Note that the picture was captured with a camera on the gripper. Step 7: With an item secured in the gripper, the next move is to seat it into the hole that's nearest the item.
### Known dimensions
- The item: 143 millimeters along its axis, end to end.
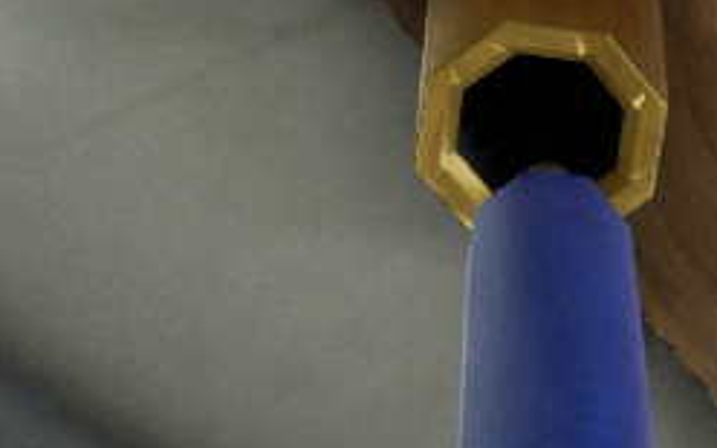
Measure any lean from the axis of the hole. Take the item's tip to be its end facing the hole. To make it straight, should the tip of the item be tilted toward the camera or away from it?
The tip should be tilted 10° toward the camera.
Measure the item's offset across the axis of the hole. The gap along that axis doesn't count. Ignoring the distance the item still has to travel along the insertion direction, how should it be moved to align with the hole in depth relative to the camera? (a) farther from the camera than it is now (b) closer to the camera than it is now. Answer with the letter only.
b
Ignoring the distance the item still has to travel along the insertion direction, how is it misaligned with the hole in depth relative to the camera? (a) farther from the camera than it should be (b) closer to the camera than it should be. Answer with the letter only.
a
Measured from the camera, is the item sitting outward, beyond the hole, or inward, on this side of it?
Outward
